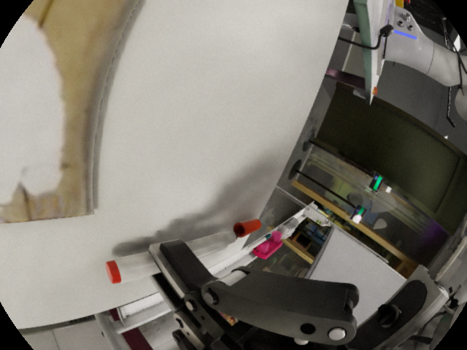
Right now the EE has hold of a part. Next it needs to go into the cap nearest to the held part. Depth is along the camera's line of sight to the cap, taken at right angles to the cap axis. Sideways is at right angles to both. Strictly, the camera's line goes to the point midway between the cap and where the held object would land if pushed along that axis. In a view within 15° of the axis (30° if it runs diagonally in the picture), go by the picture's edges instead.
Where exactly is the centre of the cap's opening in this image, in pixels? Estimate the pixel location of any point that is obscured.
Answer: [239, 230]
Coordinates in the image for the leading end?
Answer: [239, 234]
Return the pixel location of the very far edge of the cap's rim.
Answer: [235, 231]
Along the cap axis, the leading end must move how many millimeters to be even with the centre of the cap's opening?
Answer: 8 mm
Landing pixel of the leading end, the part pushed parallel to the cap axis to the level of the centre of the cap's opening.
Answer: [243, 232]
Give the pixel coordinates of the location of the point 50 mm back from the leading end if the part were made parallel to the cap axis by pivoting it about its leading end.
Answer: [203, 246]
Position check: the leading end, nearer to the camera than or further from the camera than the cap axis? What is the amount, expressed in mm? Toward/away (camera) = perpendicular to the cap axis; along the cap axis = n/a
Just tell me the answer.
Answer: Nearer, 4 mm
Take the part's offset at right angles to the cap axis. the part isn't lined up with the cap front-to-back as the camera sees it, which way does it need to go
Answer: back, away from the camera
